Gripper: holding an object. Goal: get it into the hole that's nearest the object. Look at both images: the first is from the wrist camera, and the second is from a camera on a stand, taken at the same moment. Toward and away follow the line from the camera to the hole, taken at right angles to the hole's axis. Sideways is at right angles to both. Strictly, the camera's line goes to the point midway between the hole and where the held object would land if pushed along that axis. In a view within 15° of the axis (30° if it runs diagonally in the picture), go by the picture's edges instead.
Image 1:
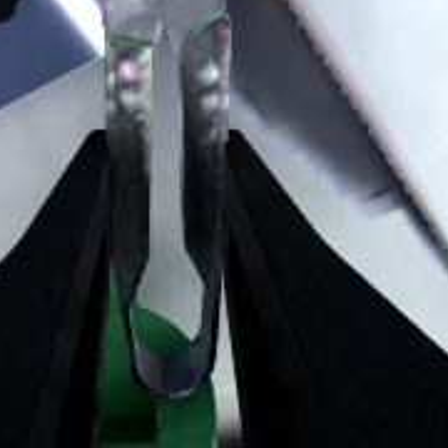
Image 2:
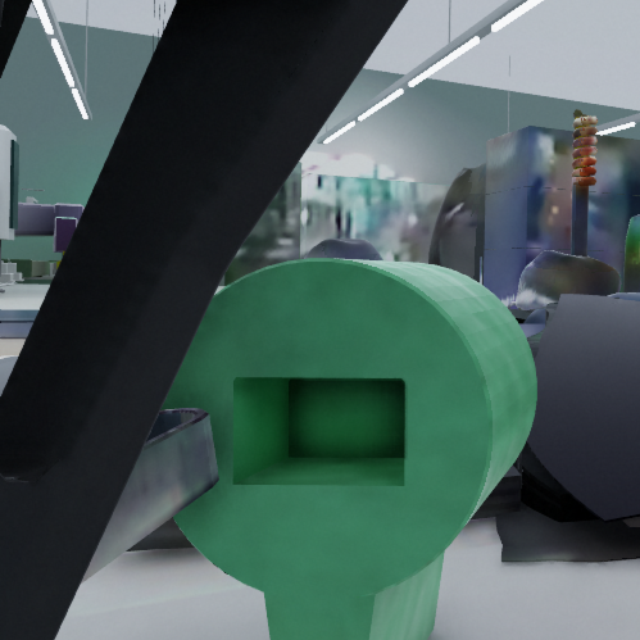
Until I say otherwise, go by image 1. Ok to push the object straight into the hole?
Not yet. Tilt the object's rear end 4 degrees to the near side, pivoting on its leading end. Turn it 6 degrees clockwise, as seen from its rear end. Shift the object 13.7 mm left. Then guide it straight in.
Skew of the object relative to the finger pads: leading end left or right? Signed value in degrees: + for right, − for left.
0
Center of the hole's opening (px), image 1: [98, 403]
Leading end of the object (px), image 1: [170, 378]
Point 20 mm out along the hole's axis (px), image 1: [94, 330]
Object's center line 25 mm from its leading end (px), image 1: [170, 271]
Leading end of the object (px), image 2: [177, 441]
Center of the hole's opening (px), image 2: [318, 431]
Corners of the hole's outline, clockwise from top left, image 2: [233, 377], [405, 378], [404, 485], [232, 484]
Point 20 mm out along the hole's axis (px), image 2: [236, 469]
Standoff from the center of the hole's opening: 7.6 mm
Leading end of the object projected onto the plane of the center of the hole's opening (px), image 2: [213, 428]
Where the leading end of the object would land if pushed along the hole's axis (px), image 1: [170, 404]
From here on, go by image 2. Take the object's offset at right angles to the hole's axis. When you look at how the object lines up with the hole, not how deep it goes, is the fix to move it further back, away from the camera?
No
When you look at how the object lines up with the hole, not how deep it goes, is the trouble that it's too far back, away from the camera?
Yes
